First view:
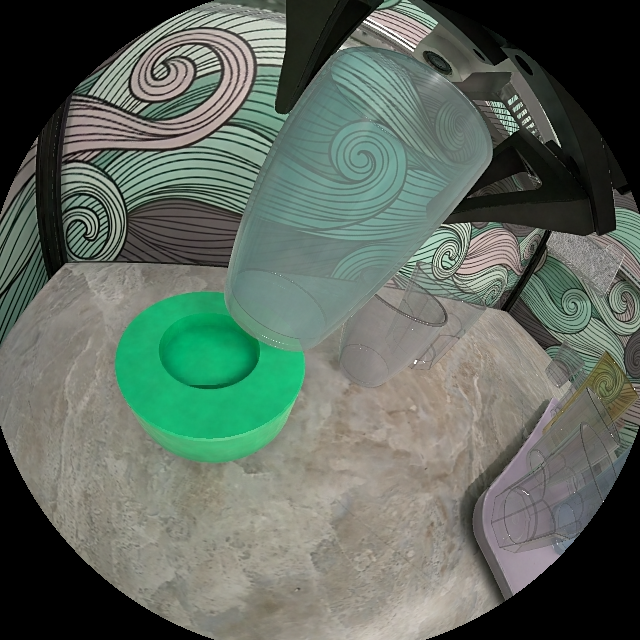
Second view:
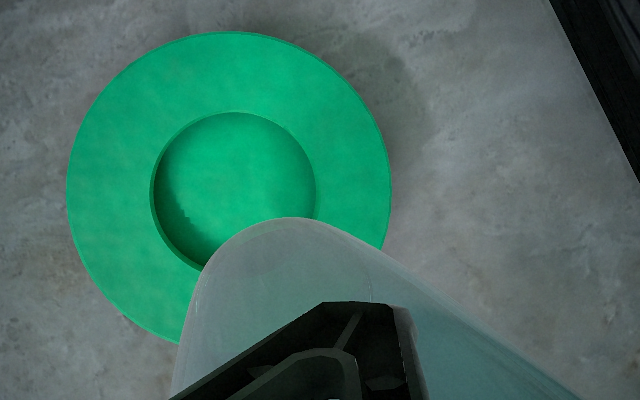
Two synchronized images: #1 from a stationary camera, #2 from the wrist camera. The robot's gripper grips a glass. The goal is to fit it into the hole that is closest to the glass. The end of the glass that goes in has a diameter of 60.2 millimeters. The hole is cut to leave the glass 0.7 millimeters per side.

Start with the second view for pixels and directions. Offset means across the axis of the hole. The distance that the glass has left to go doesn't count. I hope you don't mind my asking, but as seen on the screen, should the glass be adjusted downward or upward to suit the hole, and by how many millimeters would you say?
Upward, 31.5 mm

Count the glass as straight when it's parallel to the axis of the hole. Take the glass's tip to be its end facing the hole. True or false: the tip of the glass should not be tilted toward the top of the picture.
True

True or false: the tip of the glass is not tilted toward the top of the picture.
False

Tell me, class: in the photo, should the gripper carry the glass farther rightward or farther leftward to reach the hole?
It should carry it farther leftward.

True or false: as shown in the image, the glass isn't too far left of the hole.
True

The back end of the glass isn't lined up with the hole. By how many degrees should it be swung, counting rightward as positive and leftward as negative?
-5.4°

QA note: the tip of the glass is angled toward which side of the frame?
Left
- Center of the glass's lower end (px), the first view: (275, 310)
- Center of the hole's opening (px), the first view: (209, 345)
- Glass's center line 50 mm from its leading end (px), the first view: (327, 226)
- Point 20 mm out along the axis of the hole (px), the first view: (209, 318)
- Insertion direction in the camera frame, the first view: [-0.30, 0.77, 0.56]
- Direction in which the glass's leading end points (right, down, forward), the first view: [-0.53, 0.71, 0.46]
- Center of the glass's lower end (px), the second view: (284, 299)
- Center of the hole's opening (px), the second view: (237, 195)
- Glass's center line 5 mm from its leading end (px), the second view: (287, 307)
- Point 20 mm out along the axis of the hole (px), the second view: (238, 198)
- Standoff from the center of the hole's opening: 31.2 mm
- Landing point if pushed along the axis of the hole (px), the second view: (275, 279)
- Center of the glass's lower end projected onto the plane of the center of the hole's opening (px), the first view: (265, 351)
